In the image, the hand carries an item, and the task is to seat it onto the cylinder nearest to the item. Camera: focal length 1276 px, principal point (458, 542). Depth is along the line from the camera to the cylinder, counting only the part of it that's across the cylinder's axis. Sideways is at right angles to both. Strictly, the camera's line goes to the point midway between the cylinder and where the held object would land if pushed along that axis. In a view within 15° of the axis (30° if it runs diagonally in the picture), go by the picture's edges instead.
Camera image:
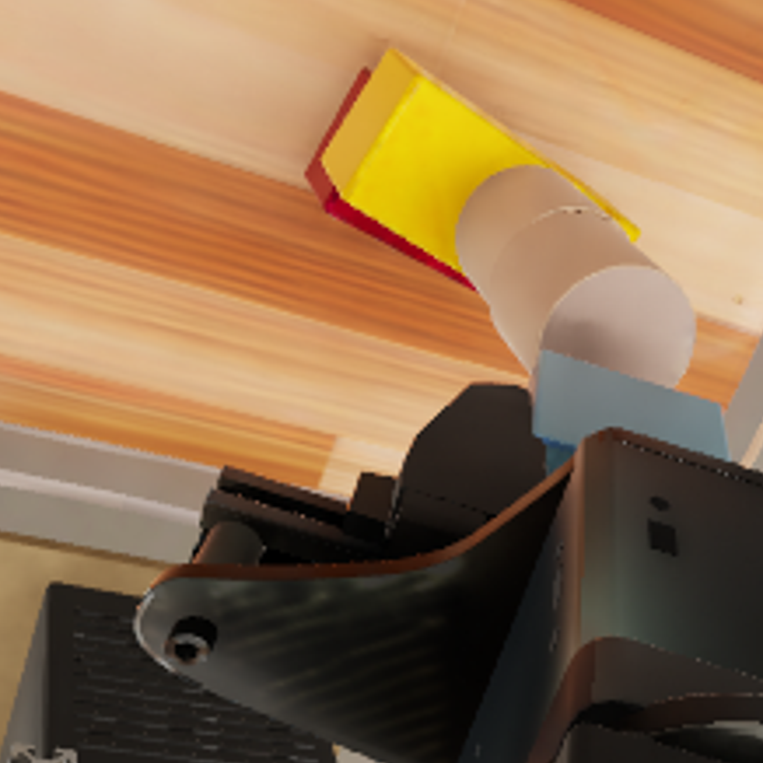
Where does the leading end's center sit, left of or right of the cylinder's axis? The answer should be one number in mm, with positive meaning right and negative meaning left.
-14
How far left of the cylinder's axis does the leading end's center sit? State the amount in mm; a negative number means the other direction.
14
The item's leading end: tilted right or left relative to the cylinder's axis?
right
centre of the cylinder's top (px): (617, 348)
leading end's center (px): (598, 457)
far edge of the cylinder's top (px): (662, 403)
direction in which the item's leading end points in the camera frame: [0.10, -0.53, 0.84]
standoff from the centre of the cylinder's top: 22 mm
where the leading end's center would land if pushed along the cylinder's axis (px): (554, 398)
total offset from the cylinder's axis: 14 mm
